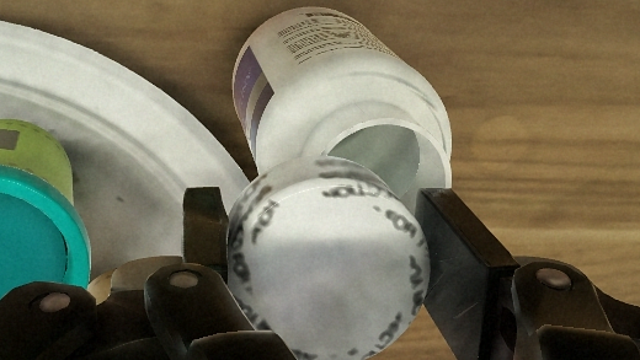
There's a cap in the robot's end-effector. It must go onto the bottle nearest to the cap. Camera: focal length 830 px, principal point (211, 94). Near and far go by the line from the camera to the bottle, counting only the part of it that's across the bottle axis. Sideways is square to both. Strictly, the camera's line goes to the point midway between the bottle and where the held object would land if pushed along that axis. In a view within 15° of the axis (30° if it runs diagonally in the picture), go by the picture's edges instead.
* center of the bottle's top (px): (380, 188)
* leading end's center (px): (313, 240)
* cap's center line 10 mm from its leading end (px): (322, 260)
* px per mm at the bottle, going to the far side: 4.3
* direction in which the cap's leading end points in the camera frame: [-0.06, -0.22, 0.97]
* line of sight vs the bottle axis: 29°
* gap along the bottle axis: 3.1 mm
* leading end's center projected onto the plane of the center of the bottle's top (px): (310, 233)
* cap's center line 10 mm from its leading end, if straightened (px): (323, 264)
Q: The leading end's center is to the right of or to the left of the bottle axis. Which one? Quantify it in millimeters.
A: 17.6 mm left
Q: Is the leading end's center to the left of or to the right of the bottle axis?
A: left
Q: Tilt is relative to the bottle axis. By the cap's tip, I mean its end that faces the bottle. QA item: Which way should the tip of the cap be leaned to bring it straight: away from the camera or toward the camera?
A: The tip should be leaned 5° toward the camera.
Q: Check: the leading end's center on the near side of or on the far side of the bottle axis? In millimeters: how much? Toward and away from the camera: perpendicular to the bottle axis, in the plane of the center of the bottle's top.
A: 1.7 mm to the far side
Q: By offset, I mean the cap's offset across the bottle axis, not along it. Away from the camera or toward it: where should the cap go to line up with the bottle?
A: Toward it
